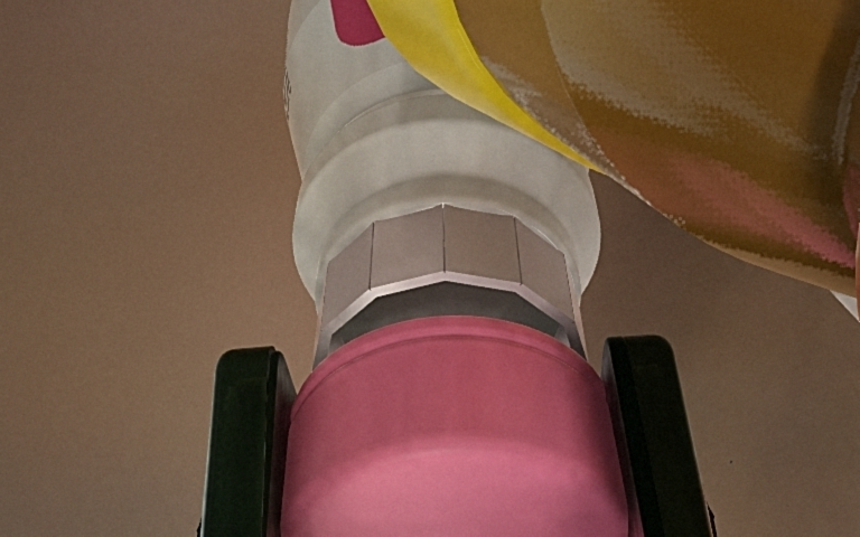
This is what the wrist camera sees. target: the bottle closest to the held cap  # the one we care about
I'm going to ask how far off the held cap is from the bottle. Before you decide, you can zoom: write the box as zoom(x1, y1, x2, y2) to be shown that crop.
zoom(190, 17, 710, 537)
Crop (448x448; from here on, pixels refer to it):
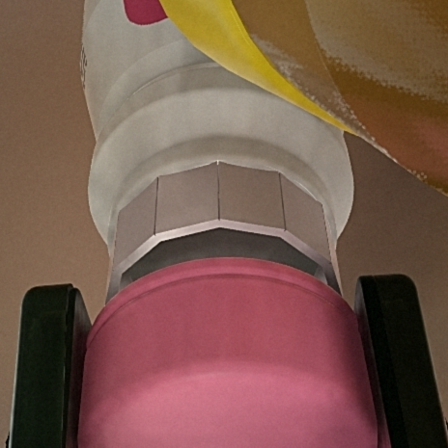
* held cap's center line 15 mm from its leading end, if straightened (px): (227, 444)

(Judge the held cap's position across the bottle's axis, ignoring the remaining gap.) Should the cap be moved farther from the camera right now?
No

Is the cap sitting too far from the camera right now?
Yes

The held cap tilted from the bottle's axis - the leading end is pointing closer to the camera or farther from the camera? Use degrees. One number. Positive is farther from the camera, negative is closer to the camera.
1
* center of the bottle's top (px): (223, 309)
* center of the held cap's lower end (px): (225, 354)

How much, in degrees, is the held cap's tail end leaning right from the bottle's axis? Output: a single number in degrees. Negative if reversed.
1

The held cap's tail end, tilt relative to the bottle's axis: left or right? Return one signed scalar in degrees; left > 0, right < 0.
-1
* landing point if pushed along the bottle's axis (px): (224, 336)
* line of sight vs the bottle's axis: 47°
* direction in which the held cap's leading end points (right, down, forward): [-0.01, -0.64, 0.76]
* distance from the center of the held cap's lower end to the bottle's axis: 5.8 mm
